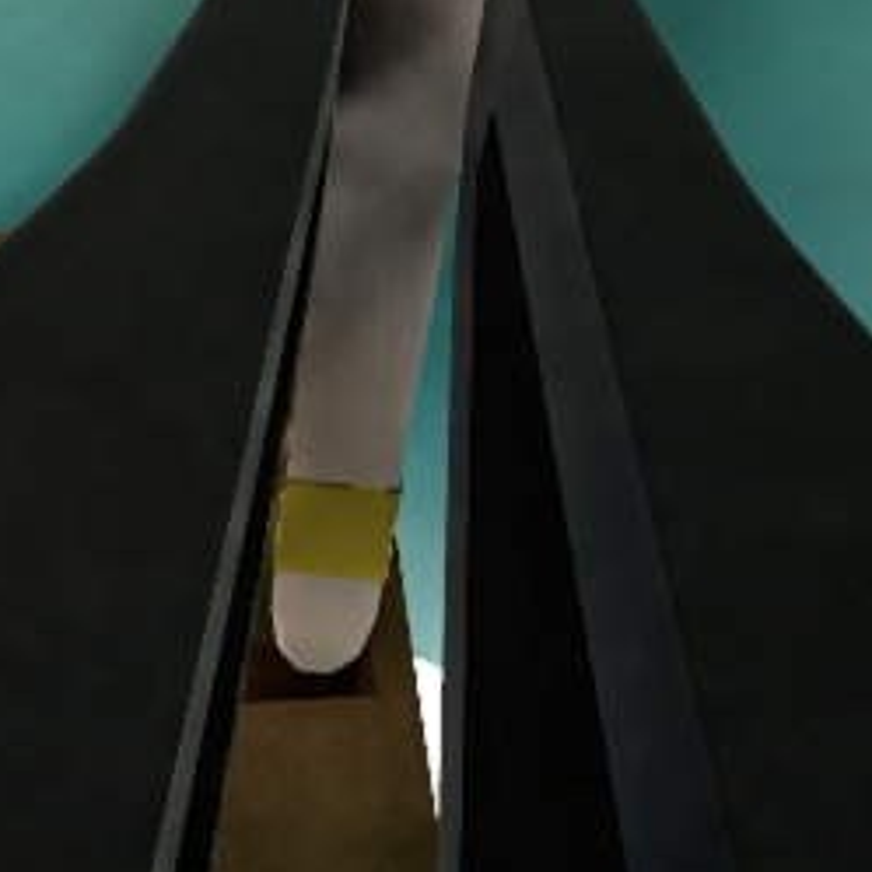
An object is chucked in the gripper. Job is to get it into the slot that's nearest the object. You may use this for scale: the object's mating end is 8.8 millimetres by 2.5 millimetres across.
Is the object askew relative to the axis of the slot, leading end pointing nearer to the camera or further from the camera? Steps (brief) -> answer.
Leading end at [316, 661]
50 mm back along its center line: [390, 101]
If it were straight, that would be at [402, 233]
The difference has a component of 148.8 px further from the camera
At about 11.2 px/mm, that's 148.8 / 11.2 = 13.3 mm
Its back end leans asin(13.3 / 50) = 15° that way, so its leading end points nearer to the camera
Final answer: nearer
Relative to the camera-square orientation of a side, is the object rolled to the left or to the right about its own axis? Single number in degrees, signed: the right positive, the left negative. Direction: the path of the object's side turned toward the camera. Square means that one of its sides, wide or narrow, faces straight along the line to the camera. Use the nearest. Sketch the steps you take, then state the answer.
Across its leading end, its midline runs from [282, 658] to [350, 664]
Square to the camera, that would run from [282, 656] to [350, 666]
So it's rolled about 4° to the right
Final answer: 4
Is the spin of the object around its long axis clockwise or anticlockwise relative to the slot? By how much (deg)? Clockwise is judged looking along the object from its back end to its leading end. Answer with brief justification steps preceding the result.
Across its leading end, its midline runs from [282, 658] to [350, 664]
Matched to the slot, that would run from [282, 662] to [350, 660]
So it's rolled about 9° clockwise
Final answer: 9 degrees clockwise
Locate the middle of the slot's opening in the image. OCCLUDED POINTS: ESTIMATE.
[304, 670]
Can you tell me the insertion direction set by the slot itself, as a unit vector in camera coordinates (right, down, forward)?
[-0.12, 0.76, 0.64]
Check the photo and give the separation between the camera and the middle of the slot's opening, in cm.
12.5 cm
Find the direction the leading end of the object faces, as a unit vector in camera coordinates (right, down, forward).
[-0.11, 0.90, 0.42]
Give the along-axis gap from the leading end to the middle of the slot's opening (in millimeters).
1.5
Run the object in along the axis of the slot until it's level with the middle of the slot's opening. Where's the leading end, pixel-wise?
[314, 670]
